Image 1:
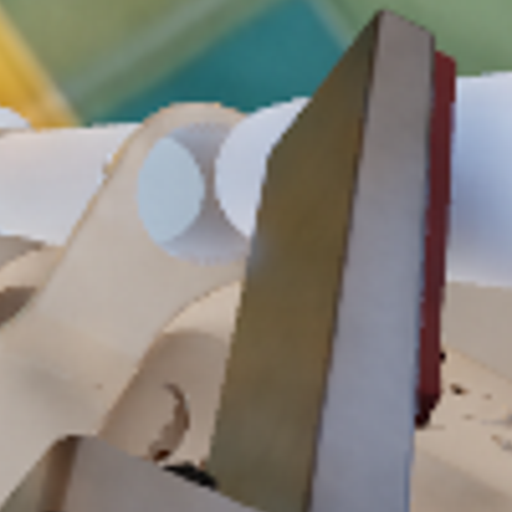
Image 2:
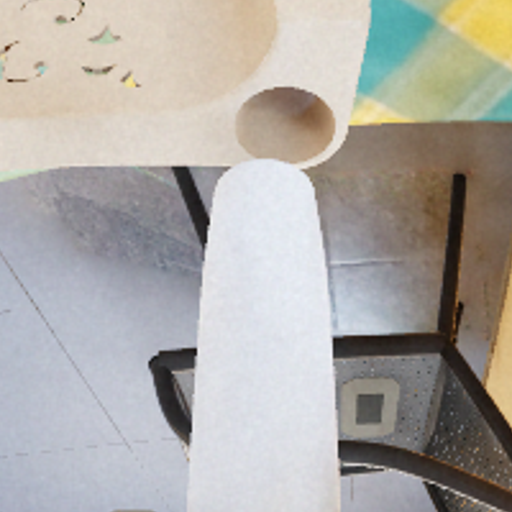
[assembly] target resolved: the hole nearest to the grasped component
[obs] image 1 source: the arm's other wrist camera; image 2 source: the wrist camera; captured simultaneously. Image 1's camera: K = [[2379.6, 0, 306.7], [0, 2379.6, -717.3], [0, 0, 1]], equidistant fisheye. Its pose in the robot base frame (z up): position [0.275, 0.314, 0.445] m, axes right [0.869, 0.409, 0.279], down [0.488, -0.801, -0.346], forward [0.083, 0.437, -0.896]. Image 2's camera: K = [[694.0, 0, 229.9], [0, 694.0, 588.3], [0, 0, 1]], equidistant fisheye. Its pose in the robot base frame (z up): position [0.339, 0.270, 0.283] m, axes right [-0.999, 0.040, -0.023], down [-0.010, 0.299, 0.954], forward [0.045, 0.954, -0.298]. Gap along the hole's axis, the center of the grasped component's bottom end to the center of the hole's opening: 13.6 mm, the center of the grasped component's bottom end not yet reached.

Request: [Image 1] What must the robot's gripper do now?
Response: Shift the grasped component 5 mm to the left and 2 mm toward the bottom of the picture. Then slide it straight in.
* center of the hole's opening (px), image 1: (208, 193)
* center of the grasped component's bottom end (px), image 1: (284, 176)
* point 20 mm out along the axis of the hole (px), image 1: (255, 196)
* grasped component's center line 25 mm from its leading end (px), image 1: (356, 178)
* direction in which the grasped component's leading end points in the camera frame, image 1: [-0.28, 0.34, 0.90]
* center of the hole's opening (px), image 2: (285, 126)
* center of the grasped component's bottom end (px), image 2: (264, 195)
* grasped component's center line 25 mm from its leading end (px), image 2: (264, 315)
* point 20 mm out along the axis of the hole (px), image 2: (288, 202)
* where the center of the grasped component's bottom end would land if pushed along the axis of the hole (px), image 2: (263, 145)
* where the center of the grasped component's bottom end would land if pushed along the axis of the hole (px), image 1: (250, 175)
